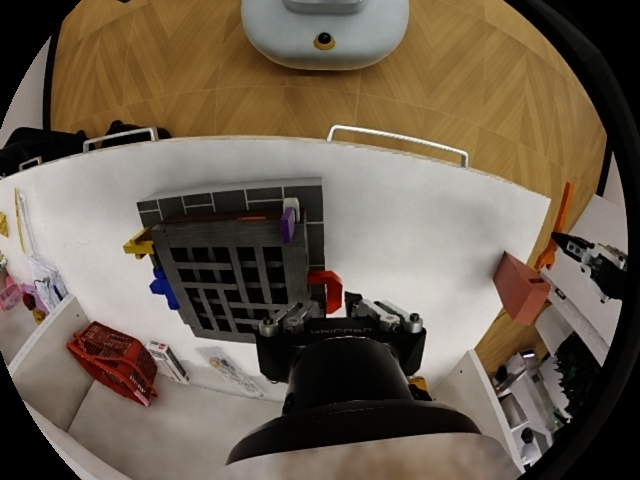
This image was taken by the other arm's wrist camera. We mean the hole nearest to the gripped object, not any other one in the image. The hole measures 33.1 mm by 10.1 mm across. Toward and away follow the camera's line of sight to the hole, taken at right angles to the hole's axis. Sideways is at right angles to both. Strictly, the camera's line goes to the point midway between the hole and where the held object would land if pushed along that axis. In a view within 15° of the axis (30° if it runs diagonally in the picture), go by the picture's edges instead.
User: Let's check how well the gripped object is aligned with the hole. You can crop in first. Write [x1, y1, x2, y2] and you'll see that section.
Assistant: [480, 190, 600, 310]
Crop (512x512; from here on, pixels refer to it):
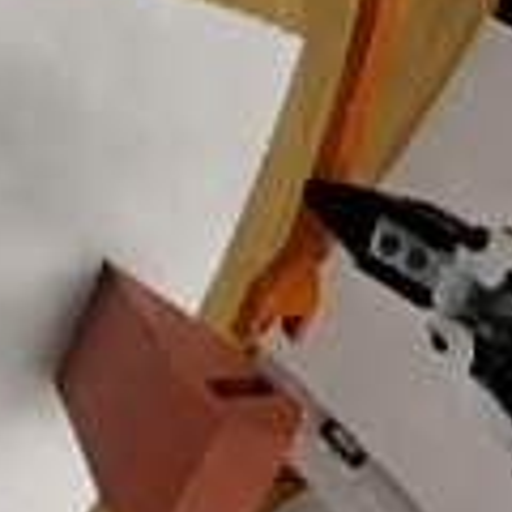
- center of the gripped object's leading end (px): (265, 337)
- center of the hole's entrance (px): (241, 387)
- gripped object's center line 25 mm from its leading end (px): (297, 264)
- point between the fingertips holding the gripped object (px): (312, 182)
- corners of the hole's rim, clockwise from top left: (202, 380), (259, 375), (277, 393), (221, 399)
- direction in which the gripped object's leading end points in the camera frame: [0.00, 0.89, 0.46]
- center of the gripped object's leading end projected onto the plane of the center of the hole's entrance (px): (241, 387)

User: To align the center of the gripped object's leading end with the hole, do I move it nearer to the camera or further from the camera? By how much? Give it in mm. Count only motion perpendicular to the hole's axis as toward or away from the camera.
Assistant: Unclear from this view: probably between 6 mm nearer and 10 mm further. I'd look again from closer, or from another side.
